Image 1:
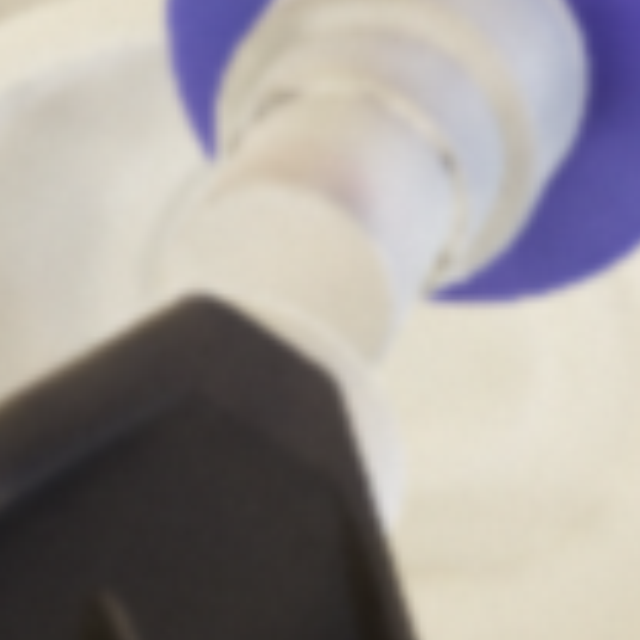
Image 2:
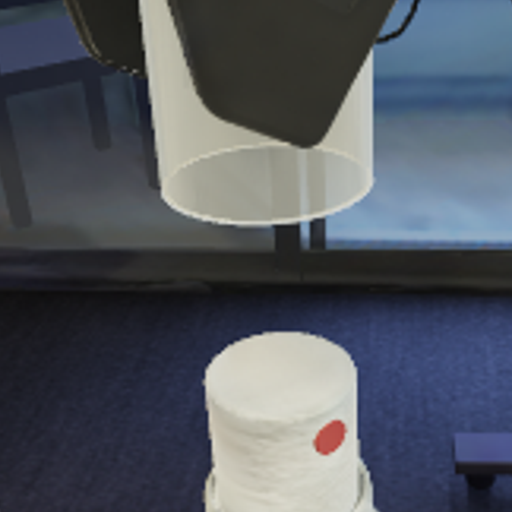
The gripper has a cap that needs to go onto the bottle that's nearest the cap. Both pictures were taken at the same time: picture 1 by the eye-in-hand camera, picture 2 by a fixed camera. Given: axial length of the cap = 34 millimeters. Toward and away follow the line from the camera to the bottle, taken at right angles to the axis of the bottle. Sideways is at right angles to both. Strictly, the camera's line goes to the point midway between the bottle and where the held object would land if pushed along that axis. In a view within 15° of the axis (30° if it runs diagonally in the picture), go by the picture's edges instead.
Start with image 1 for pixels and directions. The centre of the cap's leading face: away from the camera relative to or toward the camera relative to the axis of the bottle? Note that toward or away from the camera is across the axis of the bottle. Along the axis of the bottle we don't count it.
toward
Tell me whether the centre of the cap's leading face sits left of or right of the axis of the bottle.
right
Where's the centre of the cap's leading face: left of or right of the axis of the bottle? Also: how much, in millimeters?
right, 2.8 mm
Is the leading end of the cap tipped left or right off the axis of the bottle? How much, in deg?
left, 0.5°
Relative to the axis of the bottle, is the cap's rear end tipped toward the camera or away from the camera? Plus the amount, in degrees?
away, 0.5°
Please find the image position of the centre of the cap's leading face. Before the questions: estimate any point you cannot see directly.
(236, 445)
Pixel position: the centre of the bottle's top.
(278, 298)
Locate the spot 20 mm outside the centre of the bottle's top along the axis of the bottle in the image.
(193, 431)
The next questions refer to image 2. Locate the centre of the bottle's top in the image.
(280, 369)
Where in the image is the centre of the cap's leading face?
(267, 181)
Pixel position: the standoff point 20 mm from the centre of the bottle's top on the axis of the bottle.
(268, 208)
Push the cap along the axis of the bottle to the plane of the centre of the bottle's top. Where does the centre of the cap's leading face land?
(280, 353)
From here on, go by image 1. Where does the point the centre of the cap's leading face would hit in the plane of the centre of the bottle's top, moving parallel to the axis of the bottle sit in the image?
(324, 299)
